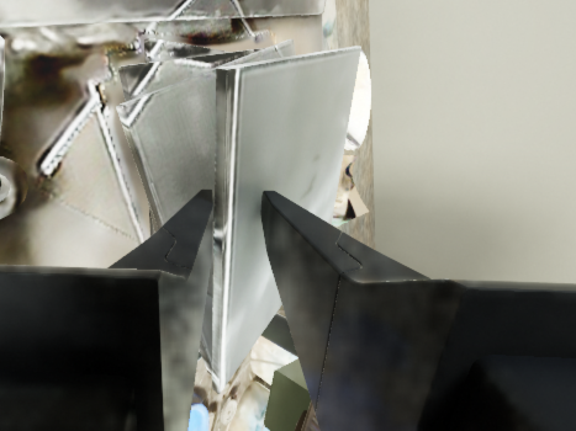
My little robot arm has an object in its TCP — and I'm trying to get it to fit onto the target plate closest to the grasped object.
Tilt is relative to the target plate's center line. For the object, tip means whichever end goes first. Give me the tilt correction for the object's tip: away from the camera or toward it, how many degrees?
Away from the camera, 7°

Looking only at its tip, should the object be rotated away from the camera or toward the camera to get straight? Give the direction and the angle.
Away from the camera, 7°

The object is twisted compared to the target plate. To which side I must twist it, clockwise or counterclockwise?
Counterclockwise

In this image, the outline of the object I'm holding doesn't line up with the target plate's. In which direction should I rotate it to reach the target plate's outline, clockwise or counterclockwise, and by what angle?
Counterclockwise, 8°.

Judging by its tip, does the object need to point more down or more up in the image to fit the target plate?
down

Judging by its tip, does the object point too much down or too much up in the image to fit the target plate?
up
